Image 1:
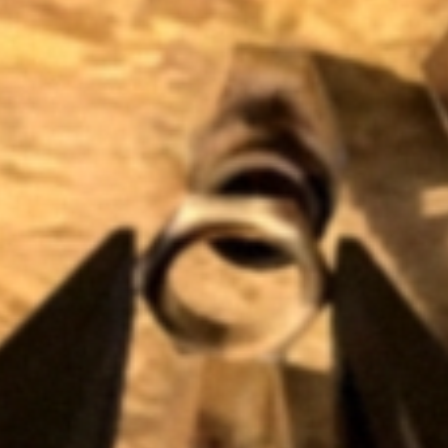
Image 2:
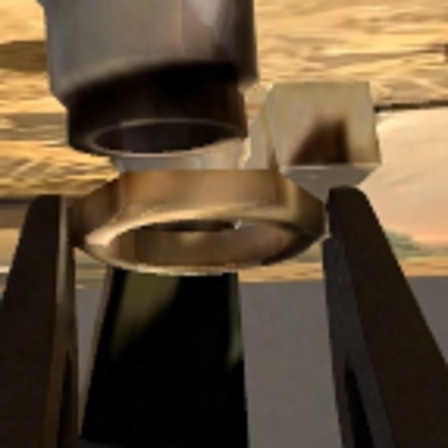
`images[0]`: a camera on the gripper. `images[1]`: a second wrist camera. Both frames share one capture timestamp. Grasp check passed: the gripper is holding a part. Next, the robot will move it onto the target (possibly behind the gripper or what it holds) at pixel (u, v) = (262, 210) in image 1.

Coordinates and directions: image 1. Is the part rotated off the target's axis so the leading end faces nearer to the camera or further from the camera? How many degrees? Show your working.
If it were straight, the part would be seen about 34° from end-on
It's seen about 42° from end-on
Its back end leans 42 - 34 = 8° further from the camera, so its leading end points nearer to the camera
So: Nearer, 8 degrees

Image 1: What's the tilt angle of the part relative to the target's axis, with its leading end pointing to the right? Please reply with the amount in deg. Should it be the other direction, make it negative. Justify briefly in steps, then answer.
Leading end at x=235, y=270
10 mm back along its center line: x=232, y=325
If it were straight, that would be at x=231, y=317
The difference has a component of 1.2 px to the right
At about 7.66 px/mm, that's 1.2 / 7.66 = 0.2 mm
Its back end leans asin(0.2 / 10) = 1° that way, so its leading end points to the left
So: -1

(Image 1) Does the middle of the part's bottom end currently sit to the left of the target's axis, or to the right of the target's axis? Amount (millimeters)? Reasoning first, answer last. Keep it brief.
Leading end at x=235, y=270, target at x=262, y=210
Gap along the axis ≈ 8.8 mm
Pushed straight on, it lands at x=238, y=236
Its miss has a component of 22.9 px to the left
Scale that way ≈ 6.46 px/mm
Offset = 22.9 / 6.46 = 3.5 mm
So: Left, 3.5 mm

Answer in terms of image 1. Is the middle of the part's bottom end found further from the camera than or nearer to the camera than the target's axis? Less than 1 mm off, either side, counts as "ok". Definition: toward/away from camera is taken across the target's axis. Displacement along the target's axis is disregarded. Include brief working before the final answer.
Image 1: leading end at x=235, y=270, target at x=262, y=210
Image 2: leading end at x=194, y=208, target at x=157, y=139
Let g be the gap along the axis, d the offset away from image 1's camera, and s the offset to the right in image 1
s ≈ -3.5 mm
In image 1 it looks 8.4 mm out along the axis: 0.5 g + 0.87 d + 0.03 s = 8.4
In image 2 it looks 7.5 mm out along the axis: 0.97 g - 0.22 d = 7.5
Solving: g = 8.8 mm, d = 4.7 mm
So: Further
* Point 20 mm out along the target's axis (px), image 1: x=260, y=292
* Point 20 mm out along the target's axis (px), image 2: x=169, y=322
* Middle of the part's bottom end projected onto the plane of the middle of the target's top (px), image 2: x=188, y=128
